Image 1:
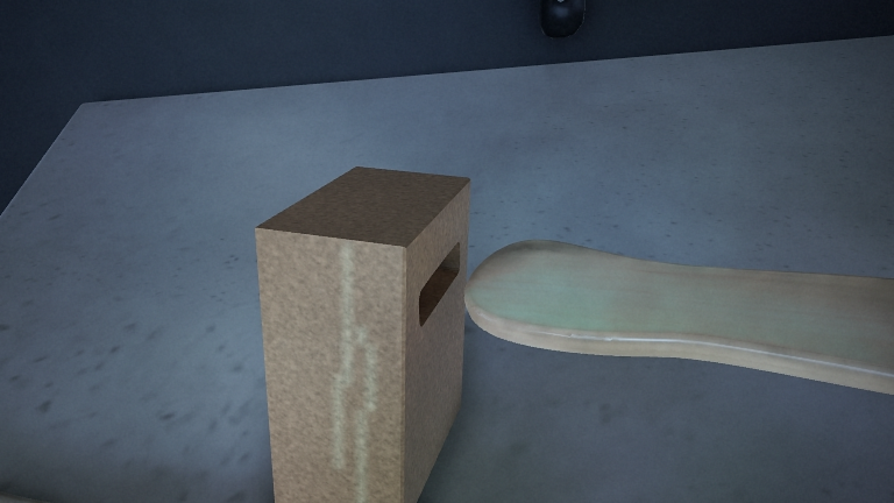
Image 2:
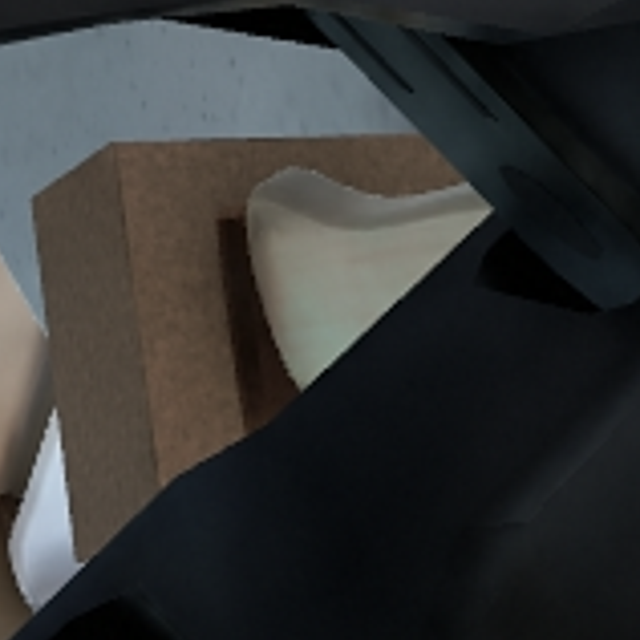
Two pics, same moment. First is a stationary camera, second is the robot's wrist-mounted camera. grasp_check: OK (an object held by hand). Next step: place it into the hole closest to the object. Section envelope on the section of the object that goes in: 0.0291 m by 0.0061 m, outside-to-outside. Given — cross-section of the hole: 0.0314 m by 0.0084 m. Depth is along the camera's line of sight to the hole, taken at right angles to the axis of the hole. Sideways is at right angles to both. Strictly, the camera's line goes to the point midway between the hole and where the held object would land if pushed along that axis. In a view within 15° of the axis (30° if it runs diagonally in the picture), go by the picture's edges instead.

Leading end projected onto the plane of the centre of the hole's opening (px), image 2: (256, 301)
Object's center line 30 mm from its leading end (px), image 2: (367, 298)
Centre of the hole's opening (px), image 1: (441, 280)
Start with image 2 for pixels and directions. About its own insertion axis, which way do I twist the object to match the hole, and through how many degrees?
Clockwise, through 15 degrees.
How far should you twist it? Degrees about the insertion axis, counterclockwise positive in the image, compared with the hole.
-15
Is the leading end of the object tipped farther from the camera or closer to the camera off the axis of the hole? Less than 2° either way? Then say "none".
Farther
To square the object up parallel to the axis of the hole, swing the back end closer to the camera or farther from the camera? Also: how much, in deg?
Farther, 12°
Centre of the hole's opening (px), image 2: (260, 324)
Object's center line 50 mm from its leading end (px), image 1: (730, 305)
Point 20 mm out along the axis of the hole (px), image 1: (537, 293)
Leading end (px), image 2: (279, 289)
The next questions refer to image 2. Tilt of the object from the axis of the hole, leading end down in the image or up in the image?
Up
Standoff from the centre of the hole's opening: 6.4 mm
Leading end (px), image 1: (474, 279)
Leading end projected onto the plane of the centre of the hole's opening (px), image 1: (445, 275)
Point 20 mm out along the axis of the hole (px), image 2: (333, 288)
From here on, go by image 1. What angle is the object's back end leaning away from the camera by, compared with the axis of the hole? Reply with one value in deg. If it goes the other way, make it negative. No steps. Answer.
-16
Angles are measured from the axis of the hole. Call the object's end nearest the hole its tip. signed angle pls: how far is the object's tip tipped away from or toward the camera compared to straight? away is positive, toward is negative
+16°
